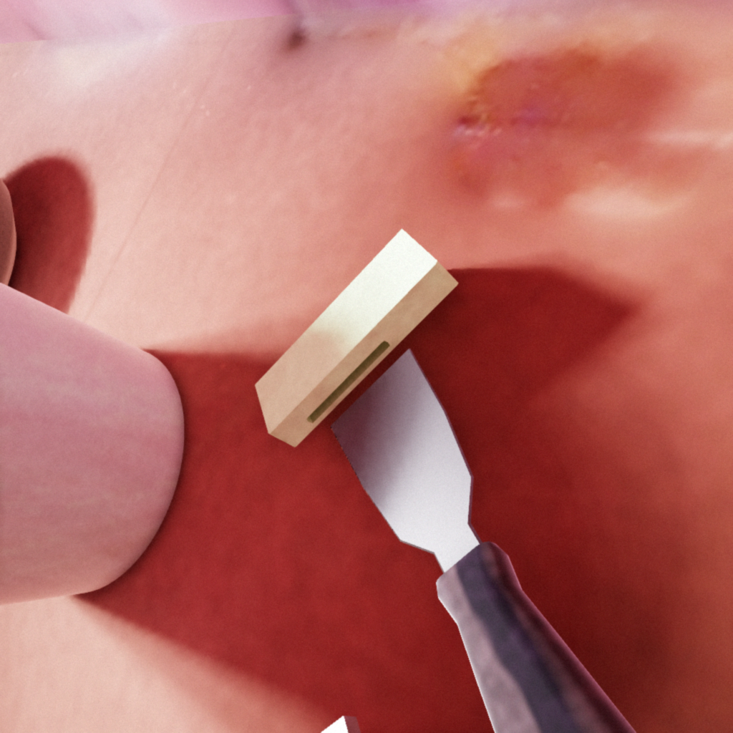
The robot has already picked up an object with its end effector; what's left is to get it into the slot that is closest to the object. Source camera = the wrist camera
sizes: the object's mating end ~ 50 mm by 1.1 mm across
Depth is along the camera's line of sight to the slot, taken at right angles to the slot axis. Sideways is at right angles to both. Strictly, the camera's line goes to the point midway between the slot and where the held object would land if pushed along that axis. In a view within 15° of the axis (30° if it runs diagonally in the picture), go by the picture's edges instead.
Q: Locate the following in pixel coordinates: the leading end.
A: (369, 388)

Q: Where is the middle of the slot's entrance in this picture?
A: (347, 383)

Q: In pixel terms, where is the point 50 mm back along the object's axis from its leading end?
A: (414, 469)

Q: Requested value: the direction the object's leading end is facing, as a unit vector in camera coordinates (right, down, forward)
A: [-0.32, -0.55, 0.77]

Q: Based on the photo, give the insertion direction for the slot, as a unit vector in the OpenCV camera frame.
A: [-0.32, -0.54, 0.77]

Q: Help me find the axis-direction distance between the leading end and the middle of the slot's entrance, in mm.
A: 15.7 mm

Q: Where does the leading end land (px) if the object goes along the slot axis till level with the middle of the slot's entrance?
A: (358, 368)

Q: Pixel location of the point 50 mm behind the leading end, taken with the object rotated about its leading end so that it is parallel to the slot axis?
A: (414, 468)

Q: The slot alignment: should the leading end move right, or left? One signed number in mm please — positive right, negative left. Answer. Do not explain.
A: -7.5

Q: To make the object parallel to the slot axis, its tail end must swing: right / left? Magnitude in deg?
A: Right, 1°

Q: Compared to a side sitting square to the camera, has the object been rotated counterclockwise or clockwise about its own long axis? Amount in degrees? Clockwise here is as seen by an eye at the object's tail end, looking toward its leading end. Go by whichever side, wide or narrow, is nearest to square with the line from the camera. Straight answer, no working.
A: Counterclockwise, 21°

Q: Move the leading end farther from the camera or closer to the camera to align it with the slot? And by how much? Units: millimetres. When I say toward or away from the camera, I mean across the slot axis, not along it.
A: Farther, 4.4 mm

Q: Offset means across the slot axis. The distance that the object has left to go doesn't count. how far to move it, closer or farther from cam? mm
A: farther, 4.4 mm

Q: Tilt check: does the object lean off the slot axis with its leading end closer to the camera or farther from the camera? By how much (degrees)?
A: 0°
